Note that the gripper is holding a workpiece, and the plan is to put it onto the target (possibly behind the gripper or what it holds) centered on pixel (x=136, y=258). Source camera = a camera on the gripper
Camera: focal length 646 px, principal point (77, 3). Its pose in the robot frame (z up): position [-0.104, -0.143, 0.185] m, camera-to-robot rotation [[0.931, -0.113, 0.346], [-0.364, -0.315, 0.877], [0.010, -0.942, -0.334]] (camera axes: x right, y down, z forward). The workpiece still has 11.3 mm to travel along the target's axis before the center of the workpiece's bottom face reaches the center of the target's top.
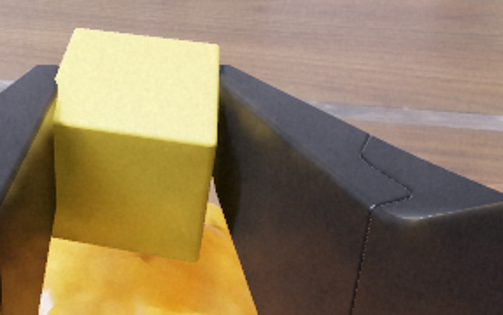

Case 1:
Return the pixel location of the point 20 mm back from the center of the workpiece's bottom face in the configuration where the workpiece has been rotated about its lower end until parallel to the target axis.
(133, 88)

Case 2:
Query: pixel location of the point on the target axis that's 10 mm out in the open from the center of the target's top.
(138, 210)

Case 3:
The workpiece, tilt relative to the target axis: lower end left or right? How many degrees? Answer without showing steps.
Left, 1 degree

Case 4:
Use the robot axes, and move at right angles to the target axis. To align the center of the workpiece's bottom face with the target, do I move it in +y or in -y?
-y

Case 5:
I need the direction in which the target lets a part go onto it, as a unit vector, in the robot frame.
[0.00, 0.00, -1.00]

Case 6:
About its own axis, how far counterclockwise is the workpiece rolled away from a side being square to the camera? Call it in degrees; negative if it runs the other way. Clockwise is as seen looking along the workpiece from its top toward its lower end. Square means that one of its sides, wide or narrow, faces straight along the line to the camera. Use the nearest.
-5

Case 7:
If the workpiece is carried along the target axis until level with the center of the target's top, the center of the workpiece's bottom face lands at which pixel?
(126, 246)

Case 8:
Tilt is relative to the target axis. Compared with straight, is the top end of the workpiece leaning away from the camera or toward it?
Toward

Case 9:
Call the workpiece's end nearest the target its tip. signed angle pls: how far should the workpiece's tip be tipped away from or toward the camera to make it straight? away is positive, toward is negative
-11°

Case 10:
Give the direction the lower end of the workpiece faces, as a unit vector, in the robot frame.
[0.07, 0.17, -0.98]

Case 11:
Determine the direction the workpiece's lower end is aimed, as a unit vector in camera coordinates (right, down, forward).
[-0.01, 0.86, 0.50]

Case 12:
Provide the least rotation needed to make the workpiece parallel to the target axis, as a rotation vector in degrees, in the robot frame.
[-10, 4, 0]

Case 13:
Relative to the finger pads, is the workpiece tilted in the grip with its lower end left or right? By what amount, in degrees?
0 degrees

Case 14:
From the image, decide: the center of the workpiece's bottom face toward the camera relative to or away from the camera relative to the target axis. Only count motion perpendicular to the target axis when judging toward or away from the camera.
Away

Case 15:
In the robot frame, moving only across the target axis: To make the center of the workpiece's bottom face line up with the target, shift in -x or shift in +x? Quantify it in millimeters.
+x, 0.2 mm

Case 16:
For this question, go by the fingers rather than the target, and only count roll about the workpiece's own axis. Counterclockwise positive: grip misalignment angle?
-12°

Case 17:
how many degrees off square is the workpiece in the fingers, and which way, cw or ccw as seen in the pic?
12° cw

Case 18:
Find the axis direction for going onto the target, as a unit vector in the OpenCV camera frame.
[-0.01, 0.94, 0.33]

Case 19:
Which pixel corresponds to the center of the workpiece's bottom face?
(129, 192)
